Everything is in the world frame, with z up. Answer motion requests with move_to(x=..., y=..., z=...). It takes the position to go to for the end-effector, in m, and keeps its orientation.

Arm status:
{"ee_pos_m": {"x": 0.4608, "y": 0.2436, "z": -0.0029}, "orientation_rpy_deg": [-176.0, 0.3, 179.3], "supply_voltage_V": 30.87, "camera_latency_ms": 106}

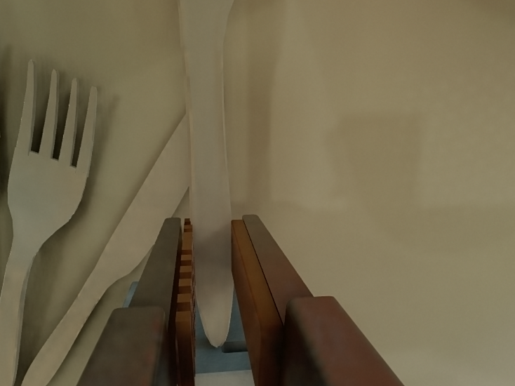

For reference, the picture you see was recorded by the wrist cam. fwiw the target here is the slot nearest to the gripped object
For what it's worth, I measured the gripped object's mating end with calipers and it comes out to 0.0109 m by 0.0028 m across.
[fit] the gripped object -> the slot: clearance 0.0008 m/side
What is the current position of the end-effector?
{"x": 0.4608, "y": 0.2436, "z": -0.0029}
